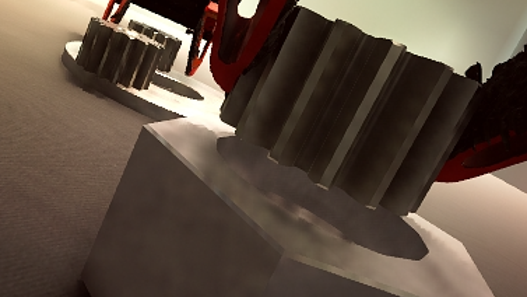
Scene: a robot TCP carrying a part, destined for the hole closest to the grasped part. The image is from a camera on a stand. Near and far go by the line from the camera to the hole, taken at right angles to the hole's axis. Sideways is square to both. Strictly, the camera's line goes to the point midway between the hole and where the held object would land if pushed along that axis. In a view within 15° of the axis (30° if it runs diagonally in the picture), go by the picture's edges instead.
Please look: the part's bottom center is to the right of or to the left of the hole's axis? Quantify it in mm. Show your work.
Bottom at (310, 156), hole at (315, 187)
Gap along the axis ≈ 4.7 mm
Pushed straight in, it lands at (300, 176)
Its miss has a component of 18.5 px left
Scale that way ≈ 5.14 px/mm
Offset = 18.5 / 5.14 = 3.6 mm
Answer: 3.6 mm left
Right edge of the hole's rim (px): (427, 246)
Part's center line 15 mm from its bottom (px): (344, 91)
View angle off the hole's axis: 76°
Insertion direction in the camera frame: [-0.39, 0.90, 0.19]
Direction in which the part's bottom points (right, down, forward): [-0.40, 0.90, 0.18]
